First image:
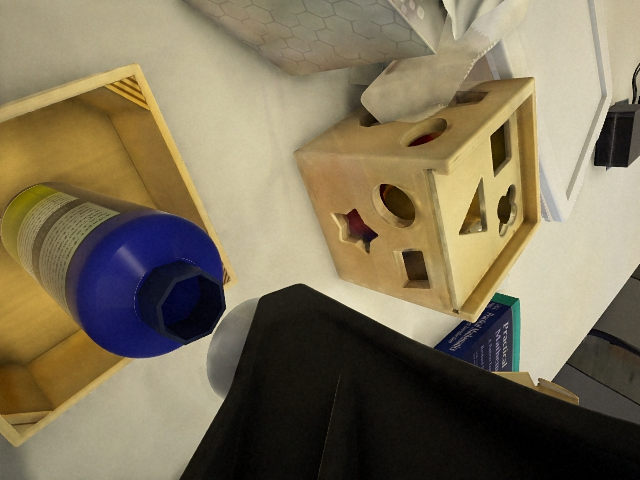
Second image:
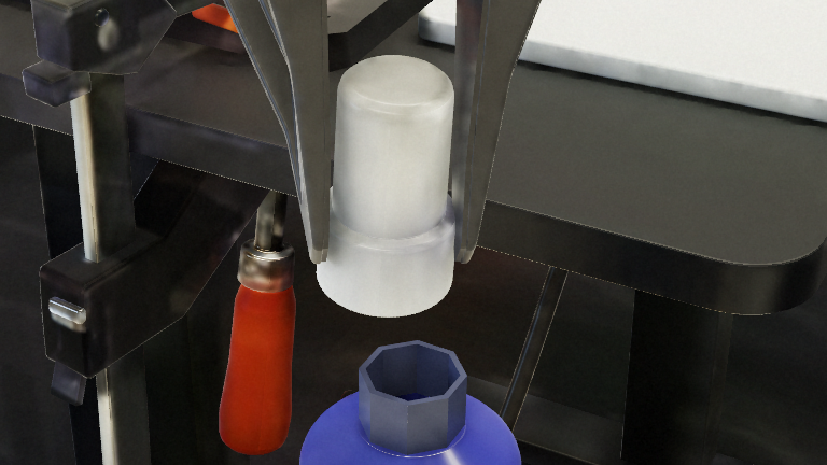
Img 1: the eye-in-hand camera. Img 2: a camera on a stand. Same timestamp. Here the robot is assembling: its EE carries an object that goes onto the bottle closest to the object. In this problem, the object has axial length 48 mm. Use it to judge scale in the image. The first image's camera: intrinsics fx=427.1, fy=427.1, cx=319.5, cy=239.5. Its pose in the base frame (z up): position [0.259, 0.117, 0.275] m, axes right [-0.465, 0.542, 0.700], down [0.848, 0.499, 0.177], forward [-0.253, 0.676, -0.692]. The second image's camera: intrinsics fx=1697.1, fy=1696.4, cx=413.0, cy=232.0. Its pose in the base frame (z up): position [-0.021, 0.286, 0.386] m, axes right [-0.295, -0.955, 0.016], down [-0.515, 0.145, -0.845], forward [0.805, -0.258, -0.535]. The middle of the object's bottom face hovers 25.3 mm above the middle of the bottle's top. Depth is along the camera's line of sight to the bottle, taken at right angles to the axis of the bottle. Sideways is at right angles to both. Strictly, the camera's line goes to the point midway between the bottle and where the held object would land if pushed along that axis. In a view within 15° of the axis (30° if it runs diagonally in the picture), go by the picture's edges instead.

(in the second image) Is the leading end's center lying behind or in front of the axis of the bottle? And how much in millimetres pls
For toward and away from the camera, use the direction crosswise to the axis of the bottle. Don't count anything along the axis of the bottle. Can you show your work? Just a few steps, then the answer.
The second image: leading end at (384, 275), bottle at (412, 371)
The first image: leading end at (252, 349), bottle at (193, 307)
Let g be the gap along the axis, d the offset away from the second image's camera, and s the offset to the right in the second image
s ≈ -6.3 mm
In the second image it looks 20.2 mm out along the axis: 0.8 g + 0.6 d + 0.01 s = 20.2
In the first image it looks 1.8 mm across the axis (down is positive): 0.96 d - 0.27 s = 1.8
Solving: g = 25.3 mm, d = 0.1 mm
So: behind, 0.1 mm
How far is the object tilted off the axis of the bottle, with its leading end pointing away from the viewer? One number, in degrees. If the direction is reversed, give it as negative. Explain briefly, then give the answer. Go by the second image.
Leading end at (384, 275)
30 mm back along its center line: (390, 156)
If it were straight, that would be at (385, 151)
The difference has a component of 4.8 px toward the viewer
At about 2.47 px/mm, that's 4.8 / 2.47 = 1.9 mm
Its rear end leans asin(1.9 / 30) = 4° that way, so its leading end points away from the viewer
So: 4
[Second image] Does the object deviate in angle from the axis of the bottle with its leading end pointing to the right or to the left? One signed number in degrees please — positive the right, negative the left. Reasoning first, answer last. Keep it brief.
Leading end at (384, 275)
30 mm back along its center line: (390, 156)
If it were straight, that would be at (385, 151)
The difference has a component of 5.3 px to the right
At about 4.98 px/mm, that's 5.3 / 4.98 = 1.1 mm
Its rear end leans asin(1.1 / 30) = 2° that way, so its leading end points to the left
So: -2
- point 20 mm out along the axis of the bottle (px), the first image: (230, 328)
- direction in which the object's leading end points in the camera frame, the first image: [-0.72, -0.11, 0.68]
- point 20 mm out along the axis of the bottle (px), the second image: (414, 296)
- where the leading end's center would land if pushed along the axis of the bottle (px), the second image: (383, 371)
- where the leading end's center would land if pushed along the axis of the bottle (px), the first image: (204, 320)
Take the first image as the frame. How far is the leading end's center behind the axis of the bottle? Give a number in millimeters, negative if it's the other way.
6.1
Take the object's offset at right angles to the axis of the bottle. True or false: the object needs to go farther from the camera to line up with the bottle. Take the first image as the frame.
False
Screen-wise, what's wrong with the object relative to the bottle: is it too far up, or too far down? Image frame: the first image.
It's too far down on the screen.
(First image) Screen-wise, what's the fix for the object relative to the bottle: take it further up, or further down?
Take it further up on the screen.
